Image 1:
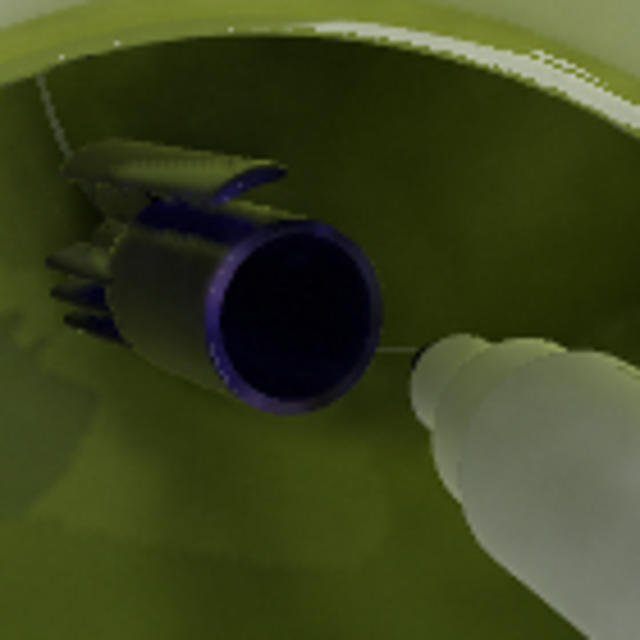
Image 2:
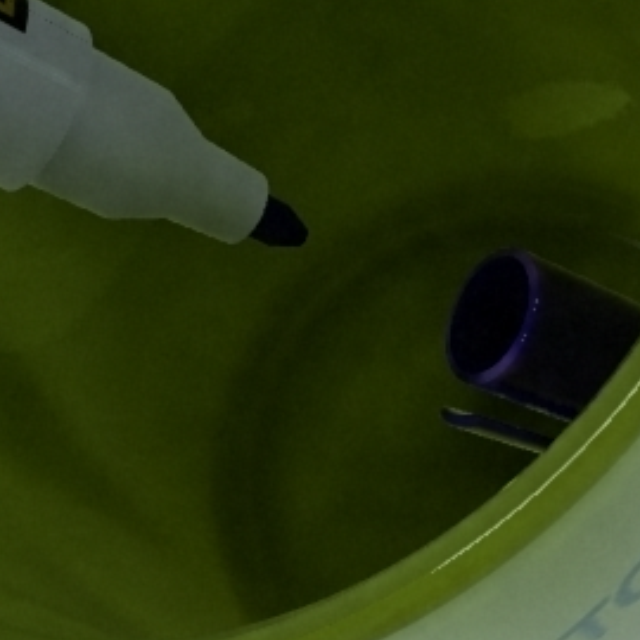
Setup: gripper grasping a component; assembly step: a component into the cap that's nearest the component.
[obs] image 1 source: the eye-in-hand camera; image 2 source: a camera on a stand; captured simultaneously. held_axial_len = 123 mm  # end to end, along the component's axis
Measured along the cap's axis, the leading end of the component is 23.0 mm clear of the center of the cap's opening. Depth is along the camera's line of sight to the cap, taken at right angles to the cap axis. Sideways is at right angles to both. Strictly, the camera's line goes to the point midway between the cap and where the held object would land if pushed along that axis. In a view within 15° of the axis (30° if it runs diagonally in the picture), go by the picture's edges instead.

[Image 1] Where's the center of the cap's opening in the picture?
(296, 317)
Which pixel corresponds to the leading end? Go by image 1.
(423, 359)
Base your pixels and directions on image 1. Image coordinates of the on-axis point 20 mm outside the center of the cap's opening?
(407, 353)
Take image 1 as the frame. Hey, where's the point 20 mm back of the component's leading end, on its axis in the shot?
(522, 432)
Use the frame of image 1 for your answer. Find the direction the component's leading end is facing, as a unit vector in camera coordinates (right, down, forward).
[-0.26, -0.05, 0.96]
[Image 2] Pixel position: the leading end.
(305, 238)
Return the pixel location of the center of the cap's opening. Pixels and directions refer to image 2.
(488, 314)
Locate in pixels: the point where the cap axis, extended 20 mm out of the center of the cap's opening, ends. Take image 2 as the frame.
(330, 248)
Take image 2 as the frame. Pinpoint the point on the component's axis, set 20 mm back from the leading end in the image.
(130, 150)
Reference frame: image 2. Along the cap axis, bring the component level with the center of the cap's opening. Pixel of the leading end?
(489, 315)
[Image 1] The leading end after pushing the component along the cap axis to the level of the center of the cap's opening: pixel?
(294, 317)
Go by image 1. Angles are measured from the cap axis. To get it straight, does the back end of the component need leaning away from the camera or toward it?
Away from the camera
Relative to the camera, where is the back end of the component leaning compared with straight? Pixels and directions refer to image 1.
Toward the camera
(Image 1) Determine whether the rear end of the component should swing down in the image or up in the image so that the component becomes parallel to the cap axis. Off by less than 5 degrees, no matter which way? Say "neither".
up
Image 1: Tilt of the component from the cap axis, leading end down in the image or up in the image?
up
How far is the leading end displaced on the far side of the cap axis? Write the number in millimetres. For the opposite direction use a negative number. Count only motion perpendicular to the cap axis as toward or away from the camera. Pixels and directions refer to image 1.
-0.2
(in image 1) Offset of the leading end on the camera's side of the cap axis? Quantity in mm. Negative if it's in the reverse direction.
0.2
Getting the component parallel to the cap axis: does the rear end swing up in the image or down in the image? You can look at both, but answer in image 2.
down
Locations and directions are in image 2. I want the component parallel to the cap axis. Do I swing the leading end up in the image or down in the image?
up
